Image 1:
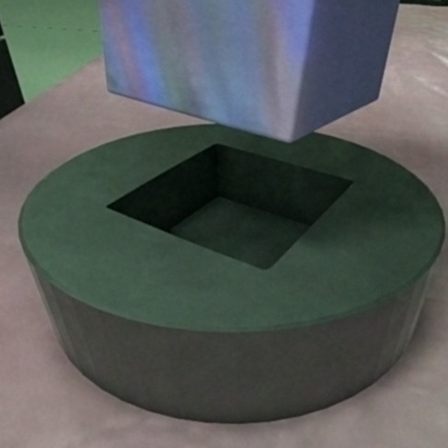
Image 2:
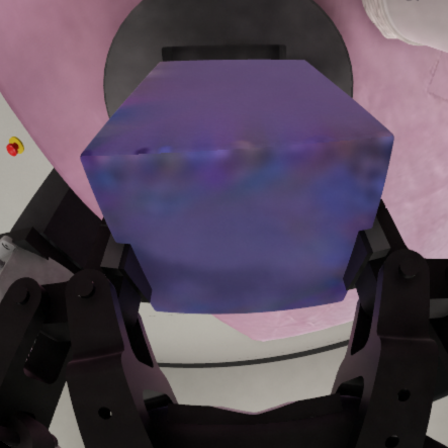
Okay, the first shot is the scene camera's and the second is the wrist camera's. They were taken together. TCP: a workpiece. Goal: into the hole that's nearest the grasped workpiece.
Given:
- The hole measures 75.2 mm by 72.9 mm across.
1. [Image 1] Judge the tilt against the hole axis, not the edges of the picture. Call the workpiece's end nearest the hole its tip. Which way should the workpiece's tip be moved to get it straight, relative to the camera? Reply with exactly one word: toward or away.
away
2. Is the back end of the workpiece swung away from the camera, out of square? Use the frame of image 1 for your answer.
Yes
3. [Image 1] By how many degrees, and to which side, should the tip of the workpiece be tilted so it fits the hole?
3° to the right
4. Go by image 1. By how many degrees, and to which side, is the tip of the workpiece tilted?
3° to the left
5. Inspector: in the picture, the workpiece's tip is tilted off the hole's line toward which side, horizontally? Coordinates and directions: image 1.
Left
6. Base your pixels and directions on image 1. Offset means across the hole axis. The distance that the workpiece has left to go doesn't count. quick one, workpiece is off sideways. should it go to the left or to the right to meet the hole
to the left
